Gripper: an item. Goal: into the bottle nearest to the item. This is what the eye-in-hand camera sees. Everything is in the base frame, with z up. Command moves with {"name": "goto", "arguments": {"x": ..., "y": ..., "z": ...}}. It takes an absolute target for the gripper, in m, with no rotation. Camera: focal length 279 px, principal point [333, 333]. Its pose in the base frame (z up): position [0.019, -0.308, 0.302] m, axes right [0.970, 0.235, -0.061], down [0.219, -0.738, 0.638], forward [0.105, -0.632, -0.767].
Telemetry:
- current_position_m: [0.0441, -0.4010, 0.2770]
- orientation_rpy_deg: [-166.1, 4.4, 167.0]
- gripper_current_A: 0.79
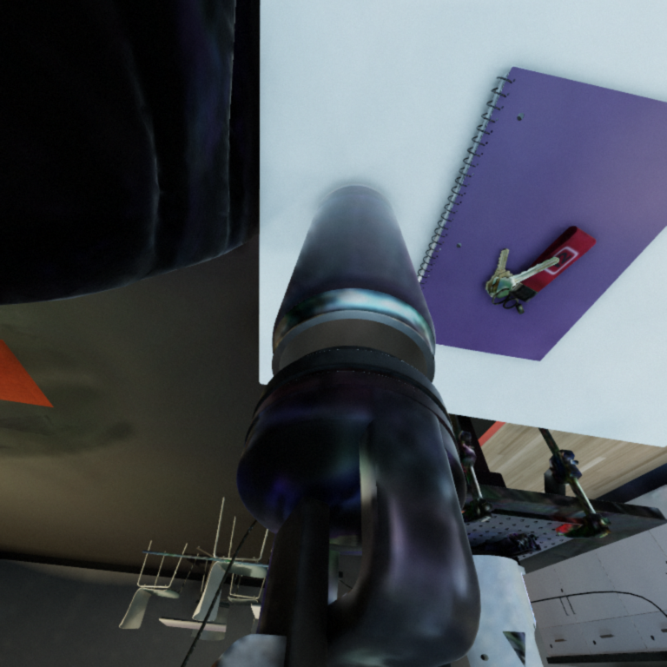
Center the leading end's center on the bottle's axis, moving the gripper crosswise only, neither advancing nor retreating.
{"name": "goto", "arguments": {"x": 0.0438, "y": -0.3980, "z": 0.2770}}
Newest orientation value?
[-166.1, 4.4, 167.0]
